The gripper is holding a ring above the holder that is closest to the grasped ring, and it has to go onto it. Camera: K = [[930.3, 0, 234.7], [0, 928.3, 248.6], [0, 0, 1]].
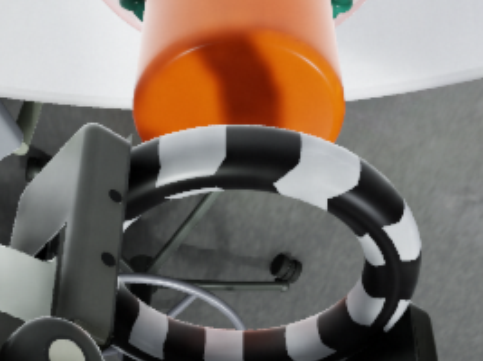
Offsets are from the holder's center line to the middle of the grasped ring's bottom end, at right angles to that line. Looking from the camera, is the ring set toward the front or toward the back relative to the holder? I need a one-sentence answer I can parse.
It is set toward the back.
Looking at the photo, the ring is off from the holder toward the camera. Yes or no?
No
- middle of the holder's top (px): (238, 123)
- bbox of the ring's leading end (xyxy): [69, 118, 407, 340]
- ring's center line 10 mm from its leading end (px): (237, 290)
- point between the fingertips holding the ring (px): (240, 236)
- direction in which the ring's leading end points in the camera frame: [0.01, -0.76, 0.65]
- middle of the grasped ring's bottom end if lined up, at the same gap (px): (239, 235)
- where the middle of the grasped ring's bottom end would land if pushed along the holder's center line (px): (237, 132)
